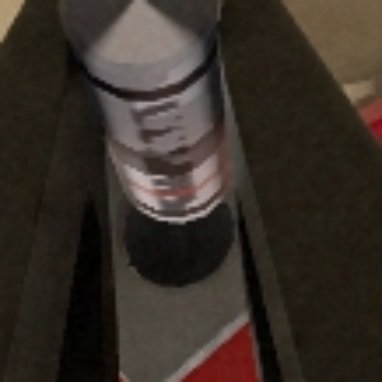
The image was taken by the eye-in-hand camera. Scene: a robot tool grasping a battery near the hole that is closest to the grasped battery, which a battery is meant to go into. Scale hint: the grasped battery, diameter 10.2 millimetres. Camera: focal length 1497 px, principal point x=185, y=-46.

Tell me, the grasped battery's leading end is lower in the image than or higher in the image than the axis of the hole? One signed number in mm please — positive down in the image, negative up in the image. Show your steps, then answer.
Leading end at x=177, y=169, hole at x=174, y=225
Gap along the axis ≈ 22.1 mm
Pushed straight in, it lands at x=188, y=197
Its miss has a component of 28.5 px up in the image
Scale that way ≈ 9.69 px/mm
Offset = 28.5 / 9.69 = 2.9 mm
=> -2.9
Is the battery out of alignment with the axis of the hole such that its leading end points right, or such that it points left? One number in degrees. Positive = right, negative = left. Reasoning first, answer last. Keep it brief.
Leading end at x=177, y=169
30 mm back along its center line: x=153, y=65
If it were straight, that would be at x=155, y=114
The difference has a component of 2.3 px left
At about 13.99 px/mm, that's 2.3 / 13.99 = 0.2 mm
Its rear end leans asin(0.2 / 30) = 0° that way
=> 0
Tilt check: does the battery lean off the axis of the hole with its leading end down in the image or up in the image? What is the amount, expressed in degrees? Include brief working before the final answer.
Leading end at x=177, y=169
30 mm back along its center line: x=153, y=65
If it were straight, that would be at x=155, y=114
The difference has a component of 49.3 px up in the image
At about 13.84 px/mm, that's 49.3 / 13.84 = 3.6 mm
Its rear end leans asin(3.6 / 30) = 7° that way, so its leading end points down in the image
=> down, 7°
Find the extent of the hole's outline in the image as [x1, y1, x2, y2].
[115, 165, 234, 286]
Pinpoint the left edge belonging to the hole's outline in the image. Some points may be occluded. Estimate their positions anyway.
x=114, y=225
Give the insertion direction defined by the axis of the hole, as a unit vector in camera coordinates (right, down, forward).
[0.05, 0.27, 0.96]
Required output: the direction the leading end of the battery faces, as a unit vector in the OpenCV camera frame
[0.05, 0.38, 0.92]
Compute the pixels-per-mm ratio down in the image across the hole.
9.7
